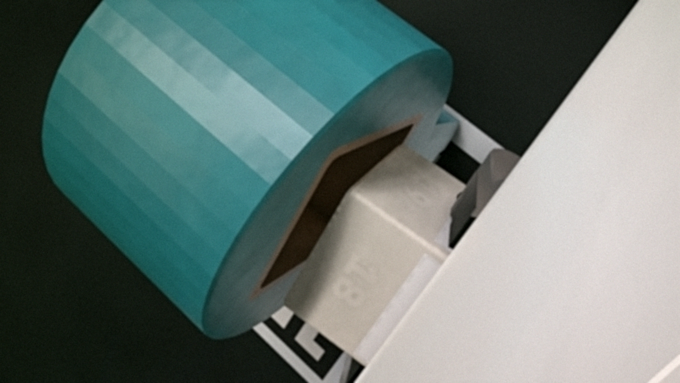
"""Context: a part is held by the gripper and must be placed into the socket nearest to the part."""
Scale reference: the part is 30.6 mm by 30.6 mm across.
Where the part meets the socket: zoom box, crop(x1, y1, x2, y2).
crop(170, 63, 490, 383)
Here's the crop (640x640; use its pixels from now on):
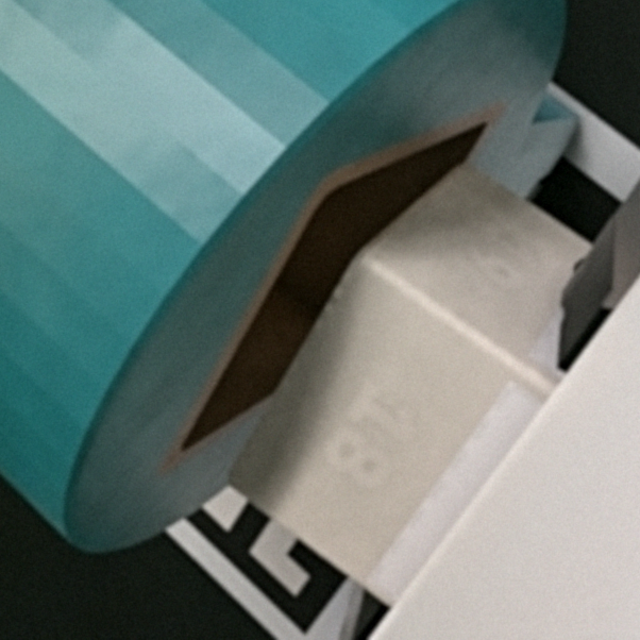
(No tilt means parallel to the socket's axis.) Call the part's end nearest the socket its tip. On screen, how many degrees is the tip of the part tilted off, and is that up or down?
5.0°, down
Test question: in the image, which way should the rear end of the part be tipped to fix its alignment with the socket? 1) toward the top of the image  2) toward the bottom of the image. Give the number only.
2
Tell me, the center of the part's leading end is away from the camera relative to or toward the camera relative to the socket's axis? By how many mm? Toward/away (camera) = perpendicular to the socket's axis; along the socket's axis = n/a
2.8 mm toward
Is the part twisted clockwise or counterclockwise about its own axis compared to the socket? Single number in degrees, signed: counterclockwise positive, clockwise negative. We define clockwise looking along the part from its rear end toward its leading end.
-1.4
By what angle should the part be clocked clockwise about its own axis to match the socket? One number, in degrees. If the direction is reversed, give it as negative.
-1.4
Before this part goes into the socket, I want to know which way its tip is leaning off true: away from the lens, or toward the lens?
Toward the lens
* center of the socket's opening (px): [339, 281]
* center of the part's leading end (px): [348, 313]
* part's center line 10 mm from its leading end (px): [428, 370]
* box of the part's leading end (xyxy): [219, 156, 465, 484]
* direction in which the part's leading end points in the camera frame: [-0.81, -0.57, 0.15]
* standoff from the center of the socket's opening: 3.5 mm
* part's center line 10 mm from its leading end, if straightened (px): [422, 377]
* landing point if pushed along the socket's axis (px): [322, 291]
